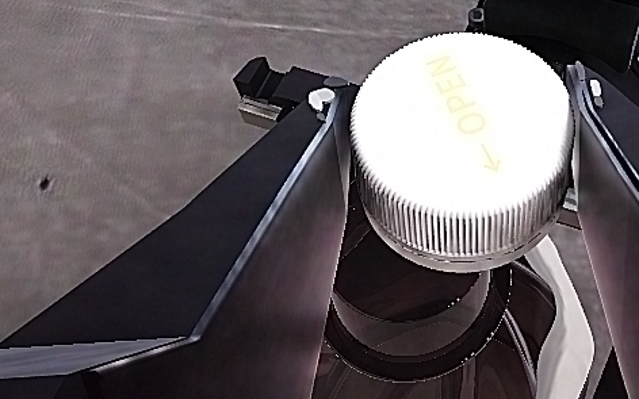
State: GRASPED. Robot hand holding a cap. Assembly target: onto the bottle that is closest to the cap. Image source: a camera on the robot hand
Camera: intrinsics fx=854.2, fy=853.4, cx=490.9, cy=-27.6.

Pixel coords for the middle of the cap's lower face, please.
x=463, y=175

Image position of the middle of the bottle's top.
x=404, y=235

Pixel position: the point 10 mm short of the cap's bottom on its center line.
x=463, y=135

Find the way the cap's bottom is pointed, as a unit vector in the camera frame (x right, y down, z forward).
[-0.01, 0.71, 0.70]

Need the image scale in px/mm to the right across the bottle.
7.0

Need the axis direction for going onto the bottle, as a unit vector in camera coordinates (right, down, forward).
[-0.01, 0.67, 0.74]

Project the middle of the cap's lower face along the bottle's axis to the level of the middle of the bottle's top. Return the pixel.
x=464, y=192

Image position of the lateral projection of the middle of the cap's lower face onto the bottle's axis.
x=402, y=219

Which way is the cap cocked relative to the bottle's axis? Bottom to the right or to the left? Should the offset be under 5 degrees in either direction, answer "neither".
neither

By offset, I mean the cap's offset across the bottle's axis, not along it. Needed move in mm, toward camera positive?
6 mm

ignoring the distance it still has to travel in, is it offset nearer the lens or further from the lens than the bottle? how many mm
further from the lens, 6 mm

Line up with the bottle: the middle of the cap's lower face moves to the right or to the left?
Left

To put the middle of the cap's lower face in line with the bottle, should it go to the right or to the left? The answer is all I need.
Left

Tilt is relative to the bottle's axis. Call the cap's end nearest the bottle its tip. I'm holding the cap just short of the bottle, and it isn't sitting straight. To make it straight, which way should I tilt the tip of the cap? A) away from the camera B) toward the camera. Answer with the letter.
A
